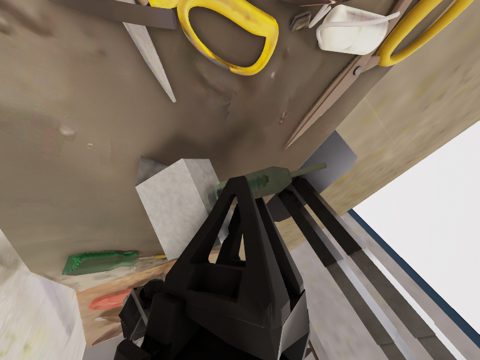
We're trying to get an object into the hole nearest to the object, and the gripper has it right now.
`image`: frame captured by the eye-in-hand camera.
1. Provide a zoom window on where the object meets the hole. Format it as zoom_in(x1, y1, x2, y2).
zoom_in(170, 100, 330, 260)
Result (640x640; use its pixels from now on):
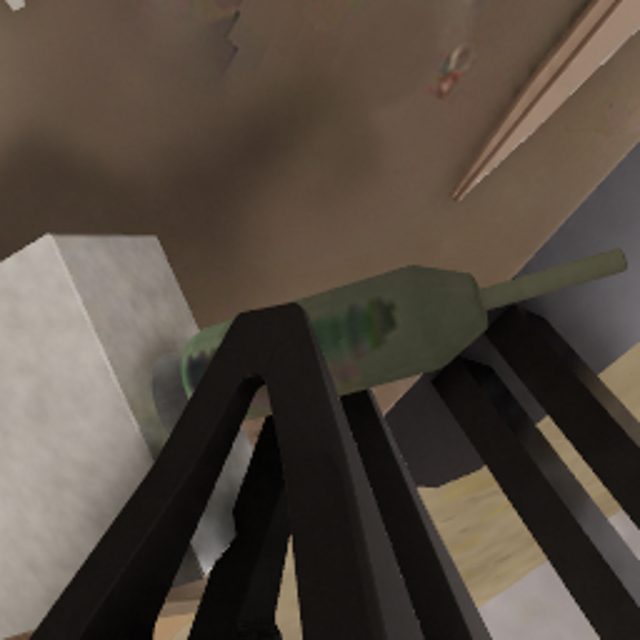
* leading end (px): [208, 379]
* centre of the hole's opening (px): [187, 403]
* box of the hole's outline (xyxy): [151, 352, 218, 456]
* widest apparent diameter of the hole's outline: 109 px
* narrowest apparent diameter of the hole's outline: 57 px
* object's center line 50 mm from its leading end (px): [428, 315]
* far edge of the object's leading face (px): [230, 370]
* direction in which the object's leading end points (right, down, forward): [-0.87, 0.28, 0.41]
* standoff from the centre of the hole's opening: 5 mm
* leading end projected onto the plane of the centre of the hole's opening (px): [188, 387]
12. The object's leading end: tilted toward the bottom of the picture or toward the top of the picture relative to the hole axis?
up
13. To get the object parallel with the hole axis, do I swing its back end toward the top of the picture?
yes
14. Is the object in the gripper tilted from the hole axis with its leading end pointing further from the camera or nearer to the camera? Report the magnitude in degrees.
further, 5°
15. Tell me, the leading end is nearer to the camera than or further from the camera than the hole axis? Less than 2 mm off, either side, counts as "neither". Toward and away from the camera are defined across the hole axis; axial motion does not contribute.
further
